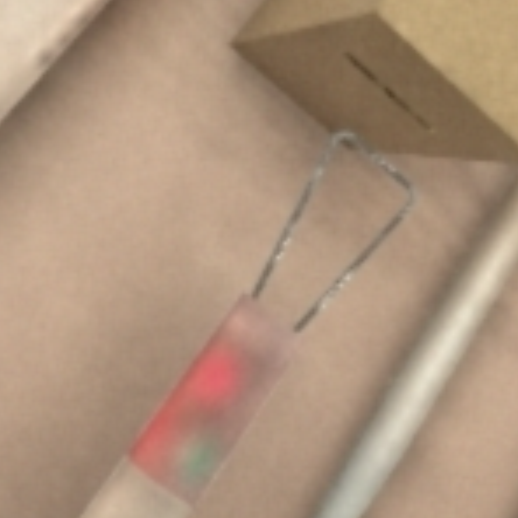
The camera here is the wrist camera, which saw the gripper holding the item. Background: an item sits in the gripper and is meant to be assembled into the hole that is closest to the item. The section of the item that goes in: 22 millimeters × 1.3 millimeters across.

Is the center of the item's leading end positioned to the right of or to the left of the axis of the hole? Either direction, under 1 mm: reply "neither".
Right

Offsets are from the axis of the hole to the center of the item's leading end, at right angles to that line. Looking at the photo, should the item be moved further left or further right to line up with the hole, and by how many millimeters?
Further left, 6.0 mm

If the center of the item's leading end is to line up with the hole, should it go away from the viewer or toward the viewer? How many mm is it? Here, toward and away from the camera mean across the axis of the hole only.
Hard to tell from this view: somewhere between 11.0 mm toward and 1.0 mm toward. I'd look again from closer, or from another side.

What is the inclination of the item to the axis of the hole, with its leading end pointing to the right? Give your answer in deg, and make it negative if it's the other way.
0

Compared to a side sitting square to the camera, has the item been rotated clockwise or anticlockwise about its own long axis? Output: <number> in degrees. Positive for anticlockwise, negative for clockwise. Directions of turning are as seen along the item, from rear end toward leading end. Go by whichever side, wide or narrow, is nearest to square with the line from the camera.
-23

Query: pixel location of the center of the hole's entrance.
(389, 93)

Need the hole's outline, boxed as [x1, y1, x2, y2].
[342, 52, 436, 132]

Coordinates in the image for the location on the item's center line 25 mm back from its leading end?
(306, 268)

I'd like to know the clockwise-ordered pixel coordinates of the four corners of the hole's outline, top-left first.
(342, 53), (348, 52), (436, 132), (429, 131)

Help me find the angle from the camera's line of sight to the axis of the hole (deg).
73

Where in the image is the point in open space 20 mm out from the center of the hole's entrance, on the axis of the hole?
(330, 178)

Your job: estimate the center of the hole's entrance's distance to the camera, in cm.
17.6 cm

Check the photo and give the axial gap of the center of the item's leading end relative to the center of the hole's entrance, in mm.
9.7

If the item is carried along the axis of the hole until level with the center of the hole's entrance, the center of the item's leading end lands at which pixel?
(409, 119)
